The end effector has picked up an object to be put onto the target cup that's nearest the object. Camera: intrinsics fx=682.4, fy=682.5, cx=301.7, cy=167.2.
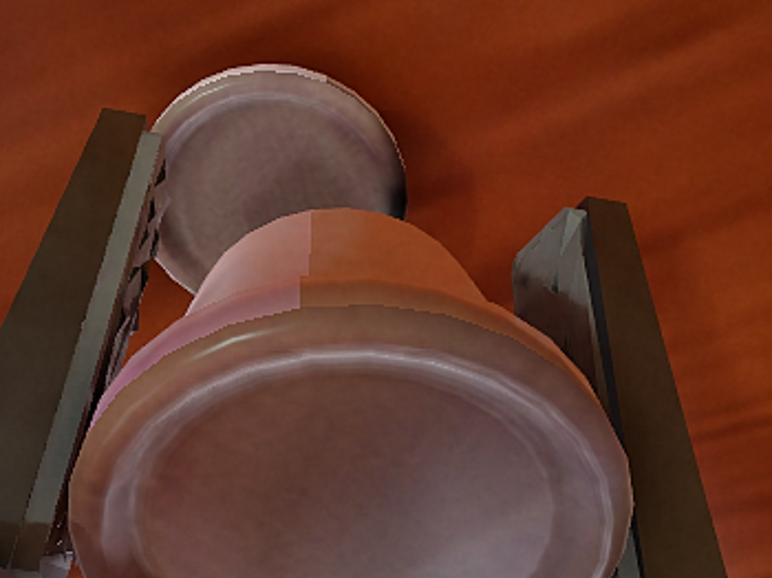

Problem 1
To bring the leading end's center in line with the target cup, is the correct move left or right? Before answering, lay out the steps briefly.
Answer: Leading end at [335, 329], target cup at [270, 207]
Gap along the axis ≈ 30.2 mm
Pushed straight on, it lands at [330, 202]
Its miss has a component of 60.2 px right
Scale that way ≈ 6.76 px/mm
Offset = 60.2 / 6.76 = 8.9 mm
Answer: left

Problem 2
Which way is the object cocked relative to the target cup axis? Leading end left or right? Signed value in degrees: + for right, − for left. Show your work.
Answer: Leading end at [335, 329]
20 mm back along its center line: [344, 483]
If it were straight, that would be at [341, 484]
The difference has a component of 3.8 px right
At about 12.49 px/mm, that's 3.8 / 12.49 = 0.3 mm
Its back end leans asin(0.3 / 20) = 1° that way, so its leading end points left
Answer: -1

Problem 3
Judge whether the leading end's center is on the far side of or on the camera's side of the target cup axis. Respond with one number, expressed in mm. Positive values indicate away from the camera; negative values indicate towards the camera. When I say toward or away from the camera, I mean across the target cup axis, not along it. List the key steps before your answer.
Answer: Leading end at [335, 329], target cup at [270, 207]
Gap along the axis ≈ 30.2 mm
Pushed straight on, it lands at [330, 202]
Its miss has a component of 8.6 px towards the camera
Scale that way ≈ 6.04 px/mm
Offset = 8.6 / 6.04 = 1.4 mm
Answer: -1.4

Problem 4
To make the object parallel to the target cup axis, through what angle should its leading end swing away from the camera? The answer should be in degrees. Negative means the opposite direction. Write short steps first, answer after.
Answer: If it were straight, the object would be seen about 37° from end-on
It's seen about 37° from end-on
Its back end leans 37 - 37 = 0°
Answer: 0
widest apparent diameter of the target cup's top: 278 px
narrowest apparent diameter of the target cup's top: 246 px
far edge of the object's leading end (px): [326, 436]
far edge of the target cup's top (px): [266, 322]
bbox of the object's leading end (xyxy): [194, 204, 477, 435]
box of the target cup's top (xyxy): [131, 73, 409, 321]
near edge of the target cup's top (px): [274, 72]
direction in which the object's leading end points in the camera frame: [0.01, -0.40, 0.92]
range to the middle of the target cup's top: 10.1 cm
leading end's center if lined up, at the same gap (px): [251, 335]
